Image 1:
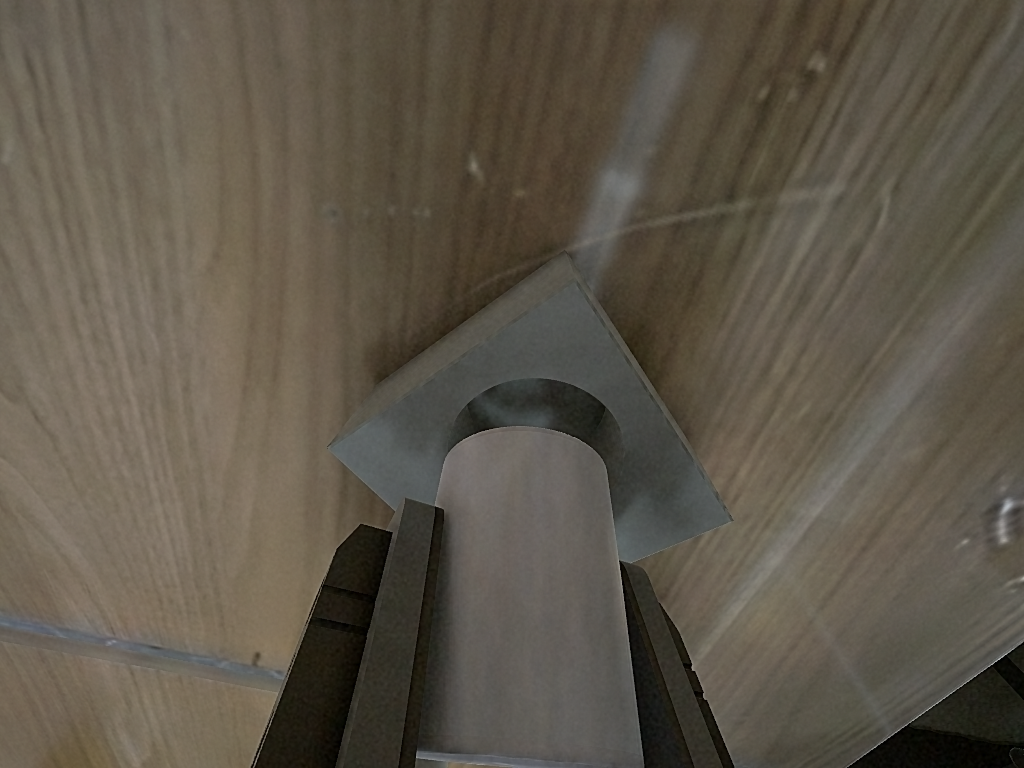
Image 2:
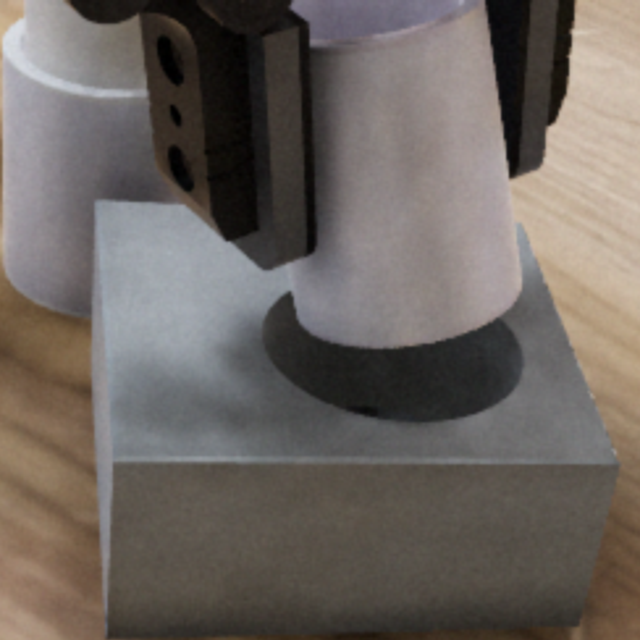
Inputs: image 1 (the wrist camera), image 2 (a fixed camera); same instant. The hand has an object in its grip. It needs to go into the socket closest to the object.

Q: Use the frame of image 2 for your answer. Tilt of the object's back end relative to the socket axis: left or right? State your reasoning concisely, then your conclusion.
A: Leading end at (410, 298)
30 mm back along its center line: (377, 105)
If it were straight, that would be at (438, 117)
The difference has a component of 62.7 px left
At about 7.21 px/mm, that's 62.7 / 7.21 = 8.7 mm
Its back end leans asin(8.7 / 30) = 17° that way, so its leading end points right
So: Left
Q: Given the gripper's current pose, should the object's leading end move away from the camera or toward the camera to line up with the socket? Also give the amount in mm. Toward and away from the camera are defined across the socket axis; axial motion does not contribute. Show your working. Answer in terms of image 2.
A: Image 2: leading end at (410, 298), socket at (394, 343)
Image 1: leading end at (524, 476), socket at (534, 457)
Let g be the gap along the axis, d the offset away from image 2's camera, and s the offset to the right in image 2
s ≈ 1.2 mm
In image 2 it looks 7.1 mm out along the axis: 0.84 g + 0.55 d = 7.1
In image 1 it looks -2.2 mm across the axis (right is positive): -0.93 d - 0.37 s = -2.2
Solving: g = 7.2 mm, d = 1.9 mm
So: Toward, 1.9 mm
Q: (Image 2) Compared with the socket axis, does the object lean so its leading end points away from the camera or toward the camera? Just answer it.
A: Toward
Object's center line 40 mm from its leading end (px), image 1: (514, 725)
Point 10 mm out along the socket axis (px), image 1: (534, 487)
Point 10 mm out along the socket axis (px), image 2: (403, 288)
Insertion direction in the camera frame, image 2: [-0.21, 0.77, 0.60]
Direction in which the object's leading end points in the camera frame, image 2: [0.09, 0.85, 0.52]
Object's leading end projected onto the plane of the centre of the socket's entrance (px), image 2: (404, 338)
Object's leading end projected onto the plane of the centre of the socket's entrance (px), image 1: (525, 455)
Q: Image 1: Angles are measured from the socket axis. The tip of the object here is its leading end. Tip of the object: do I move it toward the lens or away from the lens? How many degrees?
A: Away from the lens, 18°
